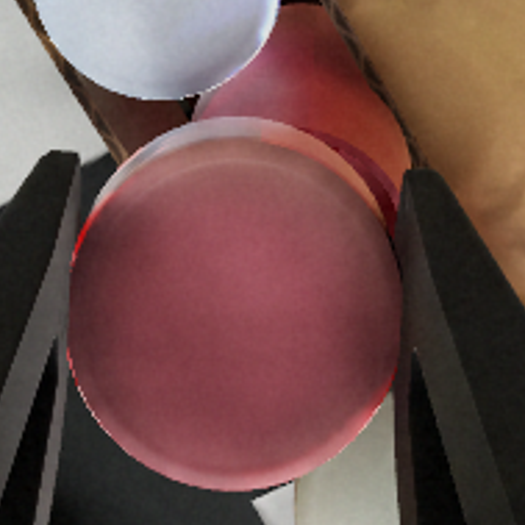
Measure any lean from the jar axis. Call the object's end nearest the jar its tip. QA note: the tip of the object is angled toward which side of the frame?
Left

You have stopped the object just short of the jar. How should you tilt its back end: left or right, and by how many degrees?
Left, 3°

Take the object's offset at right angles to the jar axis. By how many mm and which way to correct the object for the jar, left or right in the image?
5 mm right

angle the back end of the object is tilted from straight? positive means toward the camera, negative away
+9°

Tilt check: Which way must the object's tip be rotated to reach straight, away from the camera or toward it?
The tip must be rotated 9° toward the camera.

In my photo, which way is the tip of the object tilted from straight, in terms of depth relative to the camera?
Away from the camera
